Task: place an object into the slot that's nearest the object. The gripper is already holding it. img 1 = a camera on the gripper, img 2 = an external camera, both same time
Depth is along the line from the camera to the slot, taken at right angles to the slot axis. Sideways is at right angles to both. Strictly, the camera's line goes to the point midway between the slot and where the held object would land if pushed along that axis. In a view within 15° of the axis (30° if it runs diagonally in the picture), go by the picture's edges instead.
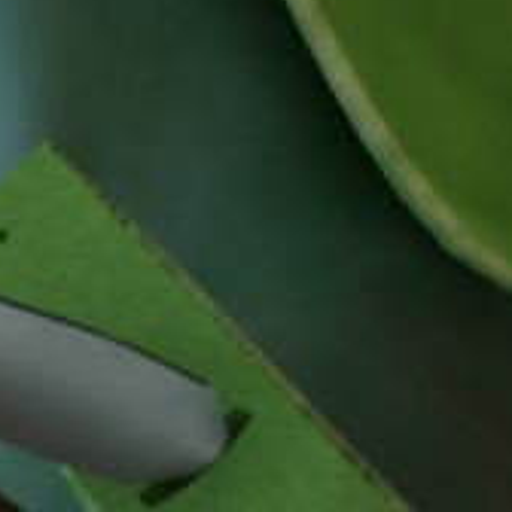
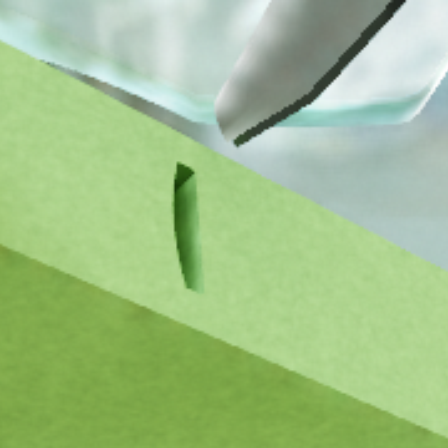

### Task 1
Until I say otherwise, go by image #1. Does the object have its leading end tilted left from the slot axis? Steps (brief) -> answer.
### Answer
Leading end at (208, 455)
30 mm back along its center line: (63, 390)
If it were straight, that would be at (103, 370)
The difference has a component of 44.6 px left
At about 9.93 px/mm, that's 44.6 / 9.93 = 4.5 mm
Its rear end leans asin(4.5 / 30) = 9° that way, so its leading end points right
Answer: No
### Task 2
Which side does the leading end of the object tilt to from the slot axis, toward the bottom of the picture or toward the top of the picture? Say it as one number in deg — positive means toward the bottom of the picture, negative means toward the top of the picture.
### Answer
-2
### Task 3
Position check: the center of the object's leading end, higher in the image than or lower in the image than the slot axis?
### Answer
Lower
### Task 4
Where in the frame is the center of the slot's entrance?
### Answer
(196, 459)
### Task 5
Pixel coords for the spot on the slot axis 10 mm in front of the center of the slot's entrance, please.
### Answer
(165, 434)
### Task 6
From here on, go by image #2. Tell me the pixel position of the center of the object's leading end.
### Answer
(223, 122)
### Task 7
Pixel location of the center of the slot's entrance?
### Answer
(186, 225)
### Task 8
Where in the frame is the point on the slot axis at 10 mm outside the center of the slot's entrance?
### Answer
(253, 158)
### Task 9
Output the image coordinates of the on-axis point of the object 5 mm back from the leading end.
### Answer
(261, 78)
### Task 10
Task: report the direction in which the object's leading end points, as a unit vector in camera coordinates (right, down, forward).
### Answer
[-0.60, 0.55, 0.58]
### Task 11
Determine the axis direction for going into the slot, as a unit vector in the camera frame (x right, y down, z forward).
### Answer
[-0.58, 0.44, 0.68]
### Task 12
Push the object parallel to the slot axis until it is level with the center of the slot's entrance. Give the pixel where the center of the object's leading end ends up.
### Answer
(132, 217)
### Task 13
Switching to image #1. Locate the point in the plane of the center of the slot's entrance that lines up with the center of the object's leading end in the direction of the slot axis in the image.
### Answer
(250, 488)
